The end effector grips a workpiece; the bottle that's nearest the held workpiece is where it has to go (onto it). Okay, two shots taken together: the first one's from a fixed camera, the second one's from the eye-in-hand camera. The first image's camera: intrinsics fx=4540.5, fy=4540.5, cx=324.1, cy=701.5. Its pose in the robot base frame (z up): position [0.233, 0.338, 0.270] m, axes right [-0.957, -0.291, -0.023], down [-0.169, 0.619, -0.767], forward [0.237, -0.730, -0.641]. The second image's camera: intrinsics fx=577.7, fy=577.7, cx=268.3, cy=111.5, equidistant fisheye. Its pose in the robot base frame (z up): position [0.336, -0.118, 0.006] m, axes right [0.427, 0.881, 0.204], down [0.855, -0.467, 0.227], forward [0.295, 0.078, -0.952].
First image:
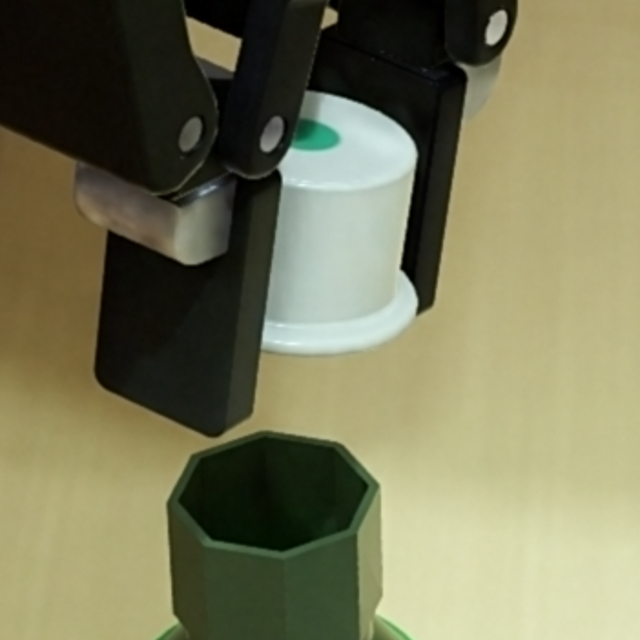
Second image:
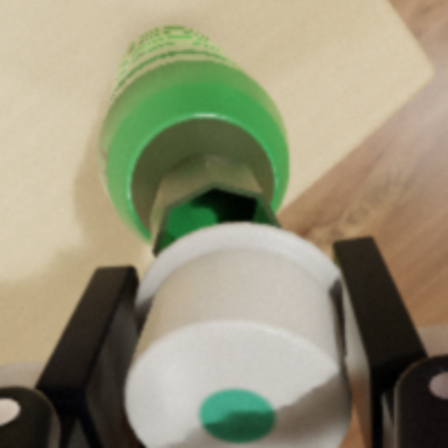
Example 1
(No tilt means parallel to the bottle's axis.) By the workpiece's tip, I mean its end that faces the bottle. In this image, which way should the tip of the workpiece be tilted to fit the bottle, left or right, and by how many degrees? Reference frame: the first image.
Right, 9 degrees
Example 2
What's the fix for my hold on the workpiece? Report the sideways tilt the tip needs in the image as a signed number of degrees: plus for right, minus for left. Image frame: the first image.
9°
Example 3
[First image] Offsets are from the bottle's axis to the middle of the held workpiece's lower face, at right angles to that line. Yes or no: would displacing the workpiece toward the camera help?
No
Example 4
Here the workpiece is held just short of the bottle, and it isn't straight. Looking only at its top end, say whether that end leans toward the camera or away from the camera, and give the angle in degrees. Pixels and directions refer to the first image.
Away from the camera, 8°
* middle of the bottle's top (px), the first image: [273, 493]
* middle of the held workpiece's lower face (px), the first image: [279, 295]
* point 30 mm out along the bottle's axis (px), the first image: [266, 313]
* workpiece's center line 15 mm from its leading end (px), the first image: [294, 193]
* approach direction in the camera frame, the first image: [0.02, 0.77, 0.64]
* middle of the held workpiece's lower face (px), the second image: [244, 320]
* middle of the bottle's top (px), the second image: [219, 244]
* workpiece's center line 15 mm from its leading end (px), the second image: [239, 377]
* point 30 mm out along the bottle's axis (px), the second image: [242, 320]
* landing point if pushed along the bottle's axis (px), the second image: [218, 234]
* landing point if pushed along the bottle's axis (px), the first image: [287, 499]
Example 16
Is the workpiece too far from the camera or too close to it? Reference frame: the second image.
Too close to the camera, by 2.4 mm.
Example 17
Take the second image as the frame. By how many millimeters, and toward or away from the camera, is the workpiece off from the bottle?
2.4 mm toward the camera.
